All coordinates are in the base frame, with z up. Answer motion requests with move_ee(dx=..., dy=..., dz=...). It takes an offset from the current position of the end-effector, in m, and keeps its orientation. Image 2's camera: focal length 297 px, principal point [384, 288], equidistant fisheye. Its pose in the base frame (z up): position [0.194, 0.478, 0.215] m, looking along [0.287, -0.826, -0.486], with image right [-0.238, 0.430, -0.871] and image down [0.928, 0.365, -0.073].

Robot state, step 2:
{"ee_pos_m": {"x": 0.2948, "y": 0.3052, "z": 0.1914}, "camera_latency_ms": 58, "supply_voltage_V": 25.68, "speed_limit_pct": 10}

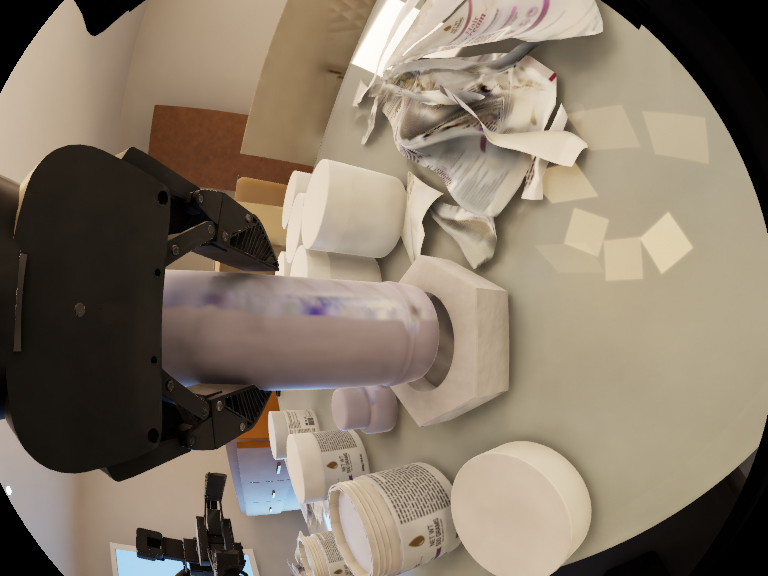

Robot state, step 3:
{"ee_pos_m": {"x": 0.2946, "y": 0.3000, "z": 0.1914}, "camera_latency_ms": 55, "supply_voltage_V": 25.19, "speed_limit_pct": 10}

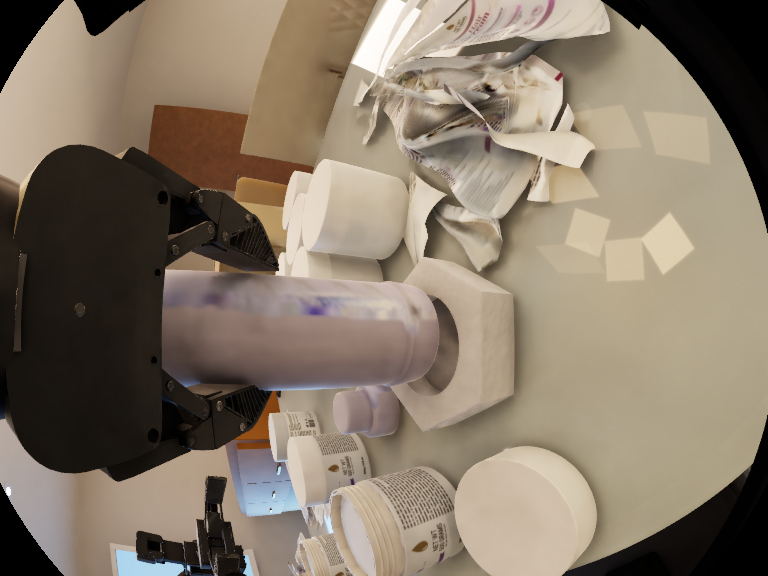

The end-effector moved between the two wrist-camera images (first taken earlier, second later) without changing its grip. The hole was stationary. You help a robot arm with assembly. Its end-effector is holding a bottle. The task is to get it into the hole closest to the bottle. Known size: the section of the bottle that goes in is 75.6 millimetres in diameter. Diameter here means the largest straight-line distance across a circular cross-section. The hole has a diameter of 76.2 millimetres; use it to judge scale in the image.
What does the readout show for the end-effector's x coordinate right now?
0.2946

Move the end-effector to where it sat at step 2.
move_ee(dx=0.0002, dy=0.0052, dz=0.0000)

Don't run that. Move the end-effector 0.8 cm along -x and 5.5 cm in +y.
move_ee(dx=-0.0080, dy=0.0550, dz=0.0000)

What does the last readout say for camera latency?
55 ms
